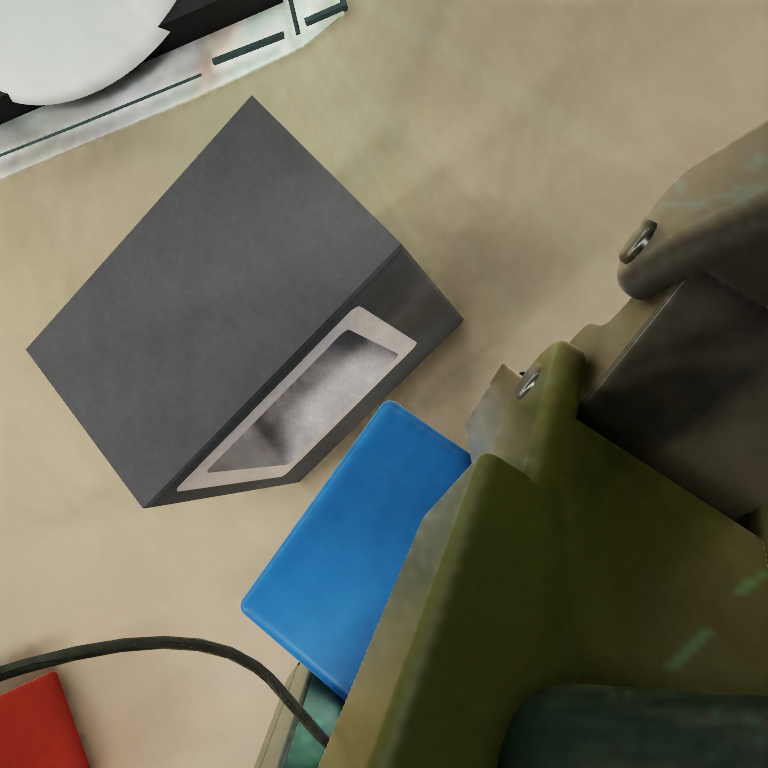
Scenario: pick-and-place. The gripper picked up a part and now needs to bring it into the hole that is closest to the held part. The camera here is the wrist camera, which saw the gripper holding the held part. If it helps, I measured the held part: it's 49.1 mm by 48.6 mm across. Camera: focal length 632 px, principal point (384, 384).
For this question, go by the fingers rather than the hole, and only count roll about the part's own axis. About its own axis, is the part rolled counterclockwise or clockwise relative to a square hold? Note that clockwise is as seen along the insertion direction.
clockwise
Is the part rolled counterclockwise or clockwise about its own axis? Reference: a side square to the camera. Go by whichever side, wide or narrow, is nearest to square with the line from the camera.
counterclockwise
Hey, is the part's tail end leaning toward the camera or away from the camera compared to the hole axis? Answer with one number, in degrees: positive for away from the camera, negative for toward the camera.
-1
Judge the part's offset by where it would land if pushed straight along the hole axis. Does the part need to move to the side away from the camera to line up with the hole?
Yes
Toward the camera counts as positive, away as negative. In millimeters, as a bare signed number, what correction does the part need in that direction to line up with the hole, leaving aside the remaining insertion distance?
-27.2
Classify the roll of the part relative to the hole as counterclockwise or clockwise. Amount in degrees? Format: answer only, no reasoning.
clockwise, 8°
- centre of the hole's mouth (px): (313, 407)
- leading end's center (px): (340, 499)
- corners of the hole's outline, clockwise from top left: (347, 327), (399, 354), (288, 464), (204, 473)
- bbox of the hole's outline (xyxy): [204, 327, 399, 473]
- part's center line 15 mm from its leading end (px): (394, 540)
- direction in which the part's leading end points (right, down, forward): [-0.80, -0.56, 0.24]
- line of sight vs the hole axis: 73°
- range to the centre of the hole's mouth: 17.7 cm
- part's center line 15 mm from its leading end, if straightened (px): (384, 551)
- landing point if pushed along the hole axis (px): (262, 406)
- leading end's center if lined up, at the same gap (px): (381, 485)
